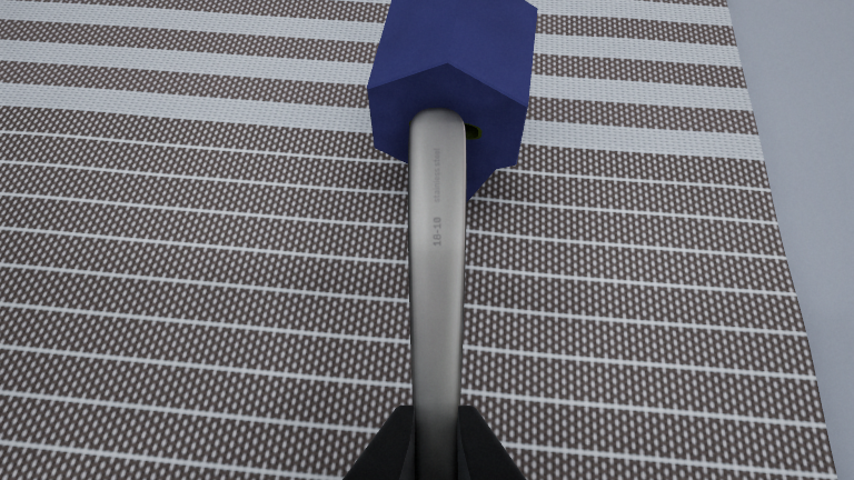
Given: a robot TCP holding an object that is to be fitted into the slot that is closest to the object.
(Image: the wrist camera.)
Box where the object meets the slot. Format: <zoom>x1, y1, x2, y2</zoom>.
<zoom>250, 30, 580, 360</zoom>
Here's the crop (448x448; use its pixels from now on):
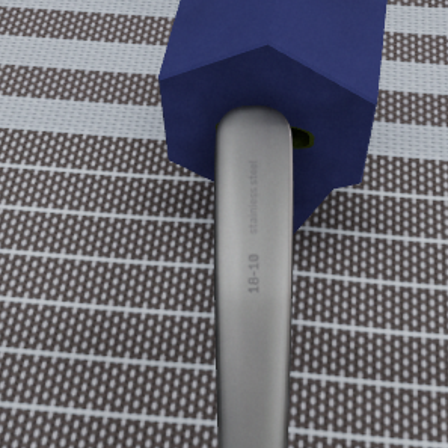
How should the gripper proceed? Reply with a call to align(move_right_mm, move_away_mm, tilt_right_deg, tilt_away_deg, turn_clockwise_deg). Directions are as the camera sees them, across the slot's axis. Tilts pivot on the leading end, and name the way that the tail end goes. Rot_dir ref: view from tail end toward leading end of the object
align(2.8, 6.9, -9, -5, 0)
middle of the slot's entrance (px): [264, 134]
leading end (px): [254, 106]
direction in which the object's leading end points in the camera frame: [0.01, -0.90, 0.43]
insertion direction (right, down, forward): [0.16, -0.85, 0.51]
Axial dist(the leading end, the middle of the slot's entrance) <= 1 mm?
yes
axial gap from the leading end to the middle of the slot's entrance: 0 mm
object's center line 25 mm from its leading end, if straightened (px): [231, 221]
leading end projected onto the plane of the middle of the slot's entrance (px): [254, 105]
